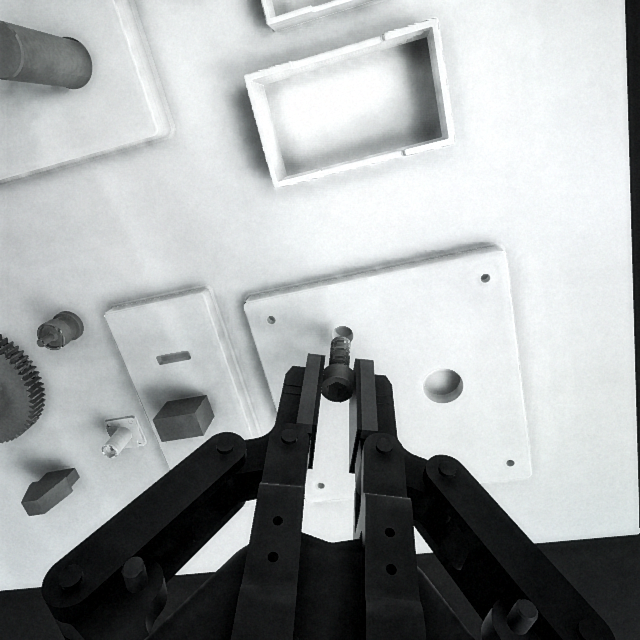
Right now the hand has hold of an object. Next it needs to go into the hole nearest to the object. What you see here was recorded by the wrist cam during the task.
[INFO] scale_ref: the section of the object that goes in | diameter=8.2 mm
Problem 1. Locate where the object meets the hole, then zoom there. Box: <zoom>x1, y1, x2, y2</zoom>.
<zoom>290, 310, 390, 410</zoom>
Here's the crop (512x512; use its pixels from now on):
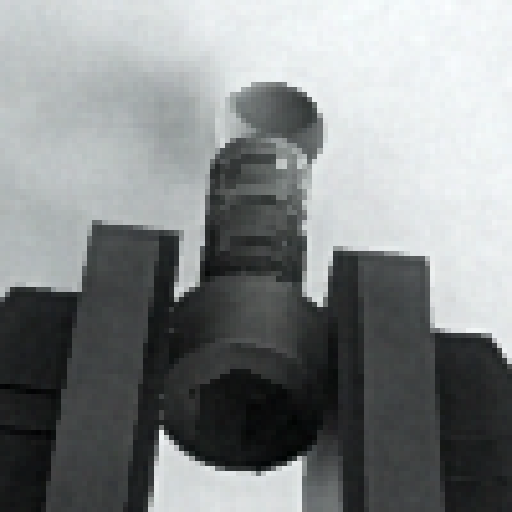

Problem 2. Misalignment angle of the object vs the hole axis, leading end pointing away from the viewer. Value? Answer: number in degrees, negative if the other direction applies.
-12

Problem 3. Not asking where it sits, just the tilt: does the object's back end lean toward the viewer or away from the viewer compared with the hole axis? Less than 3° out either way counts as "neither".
away

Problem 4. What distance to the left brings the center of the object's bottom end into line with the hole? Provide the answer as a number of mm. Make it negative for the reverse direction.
-0.2

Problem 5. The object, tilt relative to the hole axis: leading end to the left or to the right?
left

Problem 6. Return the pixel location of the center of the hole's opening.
[270, 131]

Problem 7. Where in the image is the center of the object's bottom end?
[260, 173]

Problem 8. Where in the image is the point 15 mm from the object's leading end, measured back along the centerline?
[250, 292]

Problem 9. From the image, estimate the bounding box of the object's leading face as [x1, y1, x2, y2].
[210, 133, 310, 213]

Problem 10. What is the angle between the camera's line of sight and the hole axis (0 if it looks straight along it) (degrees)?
24

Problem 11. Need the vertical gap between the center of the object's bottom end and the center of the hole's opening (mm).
8.3

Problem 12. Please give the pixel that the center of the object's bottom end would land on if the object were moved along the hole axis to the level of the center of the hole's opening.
[267, 133]

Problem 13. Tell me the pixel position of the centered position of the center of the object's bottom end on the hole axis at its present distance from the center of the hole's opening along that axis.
[262, 171]
